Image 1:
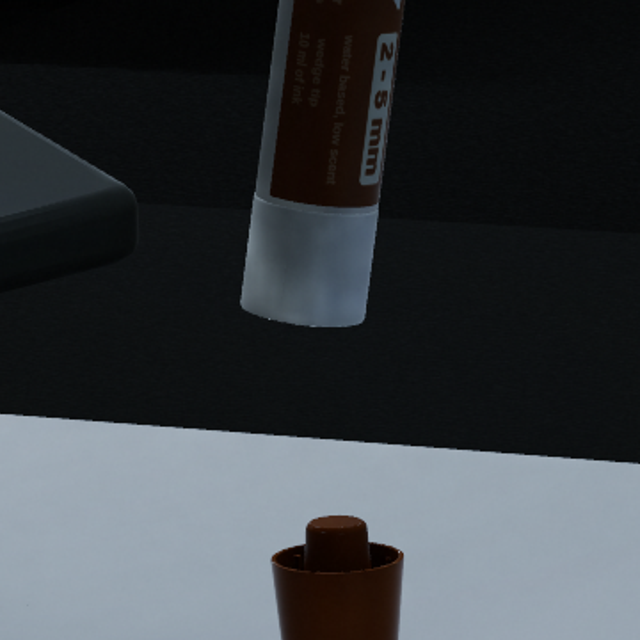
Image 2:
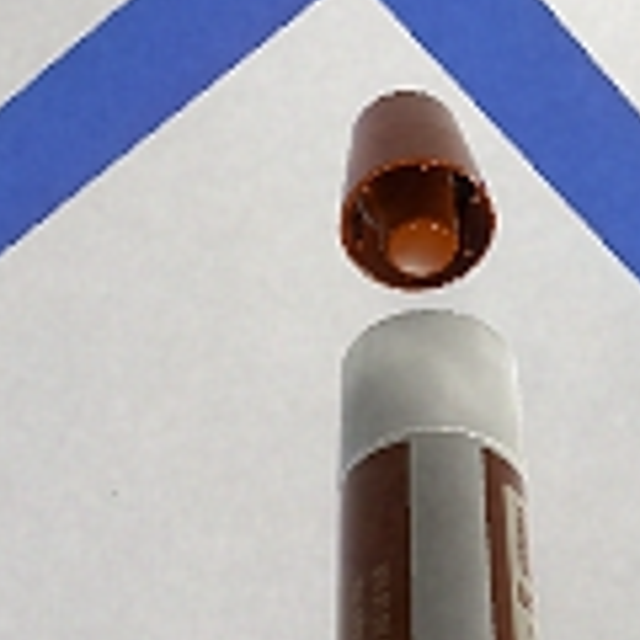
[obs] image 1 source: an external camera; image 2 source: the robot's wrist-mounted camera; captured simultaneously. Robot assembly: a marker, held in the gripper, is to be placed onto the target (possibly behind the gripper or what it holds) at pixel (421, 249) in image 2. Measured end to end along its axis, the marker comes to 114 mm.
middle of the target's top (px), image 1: (336, 521)
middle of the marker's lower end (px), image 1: (302, 313)
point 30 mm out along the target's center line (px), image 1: (329, 317)
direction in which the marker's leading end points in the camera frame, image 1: [-0.11, 0.96, 0.24]
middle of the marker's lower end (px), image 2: (428, 372)
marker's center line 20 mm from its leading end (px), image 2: (433, 522)
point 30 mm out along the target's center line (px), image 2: (442, 401)
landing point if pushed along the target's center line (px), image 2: (408, 214)
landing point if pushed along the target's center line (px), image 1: (309, 528)

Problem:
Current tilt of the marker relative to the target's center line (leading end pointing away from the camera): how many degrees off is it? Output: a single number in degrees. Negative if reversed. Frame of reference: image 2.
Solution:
-7.9

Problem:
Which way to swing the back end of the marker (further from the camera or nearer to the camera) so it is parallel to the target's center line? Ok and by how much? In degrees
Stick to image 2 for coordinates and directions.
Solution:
7.9 deg nearer

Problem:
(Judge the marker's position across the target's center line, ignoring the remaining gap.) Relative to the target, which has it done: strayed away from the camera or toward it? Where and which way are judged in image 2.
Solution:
toward

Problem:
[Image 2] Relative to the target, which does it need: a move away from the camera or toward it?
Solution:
away

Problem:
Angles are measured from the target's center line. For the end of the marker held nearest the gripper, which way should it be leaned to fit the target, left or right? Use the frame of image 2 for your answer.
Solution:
right
